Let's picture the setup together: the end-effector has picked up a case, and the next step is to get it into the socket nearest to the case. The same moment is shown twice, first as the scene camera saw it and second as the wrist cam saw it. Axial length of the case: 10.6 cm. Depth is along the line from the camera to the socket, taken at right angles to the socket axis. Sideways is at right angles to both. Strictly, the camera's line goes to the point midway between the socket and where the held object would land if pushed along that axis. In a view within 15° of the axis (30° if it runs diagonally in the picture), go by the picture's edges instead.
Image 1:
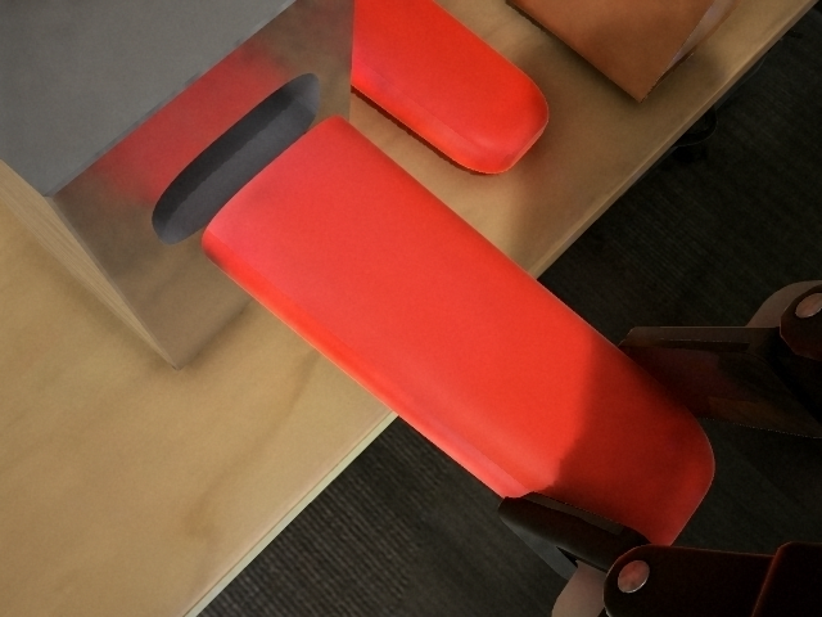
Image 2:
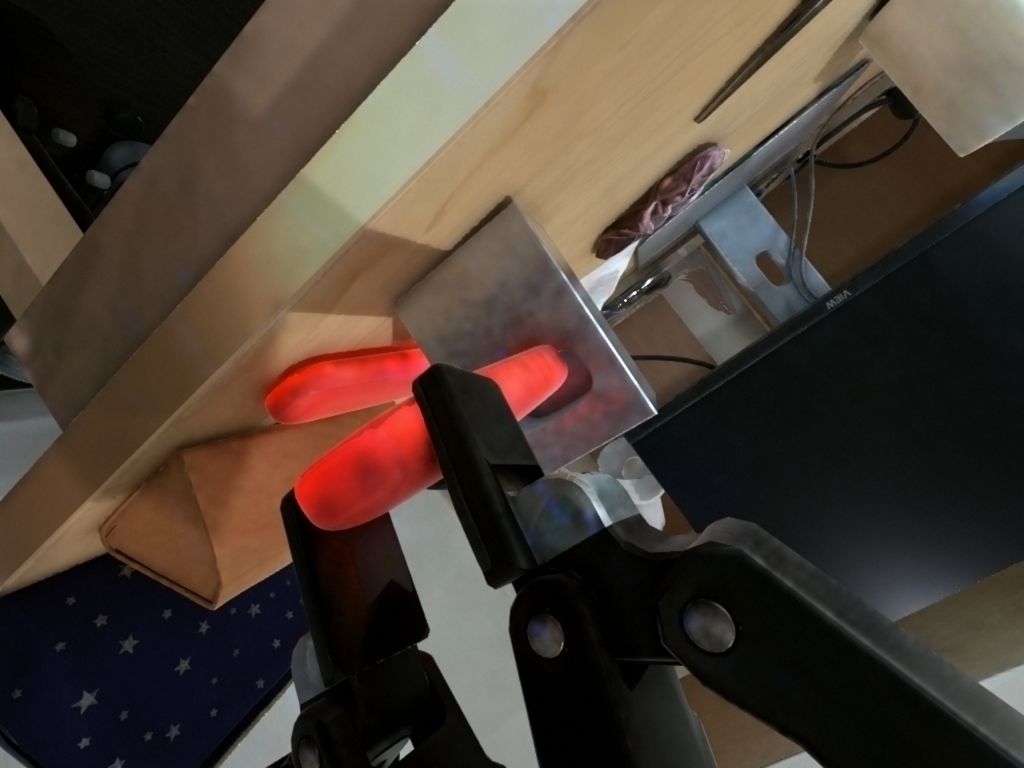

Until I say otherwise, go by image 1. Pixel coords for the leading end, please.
(276, 186)

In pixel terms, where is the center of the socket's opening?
(242, 158)

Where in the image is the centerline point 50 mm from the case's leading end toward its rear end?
(455, 333)

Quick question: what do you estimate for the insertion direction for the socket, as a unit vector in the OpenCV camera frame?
[-0.76, -0.63, 0.14]

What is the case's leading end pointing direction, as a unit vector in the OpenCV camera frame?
[-0.76, -0.63, 0.16]

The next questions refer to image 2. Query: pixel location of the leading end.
(518, 386)

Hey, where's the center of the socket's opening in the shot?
(538, 395)

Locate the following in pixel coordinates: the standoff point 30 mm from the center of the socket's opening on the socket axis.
(517, 409)

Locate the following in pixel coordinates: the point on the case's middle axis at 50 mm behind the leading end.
(472, 413)

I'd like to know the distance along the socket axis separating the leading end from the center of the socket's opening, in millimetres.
6 mm

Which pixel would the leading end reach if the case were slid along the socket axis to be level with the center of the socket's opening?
(522, 383)

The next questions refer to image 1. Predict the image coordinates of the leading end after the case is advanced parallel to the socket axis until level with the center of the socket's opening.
(255, 168)

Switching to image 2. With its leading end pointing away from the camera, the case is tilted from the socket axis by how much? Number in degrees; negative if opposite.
0.3

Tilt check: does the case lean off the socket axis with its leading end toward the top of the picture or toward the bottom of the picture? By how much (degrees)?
up, 1.2°

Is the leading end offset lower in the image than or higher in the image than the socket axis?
higher

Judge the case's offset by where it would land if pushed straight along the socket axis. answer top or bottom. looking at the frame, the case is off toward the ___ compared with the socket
top

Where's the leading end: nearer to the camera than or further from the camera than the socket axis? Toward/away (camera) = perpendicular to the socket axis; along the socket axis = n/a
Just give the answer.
further
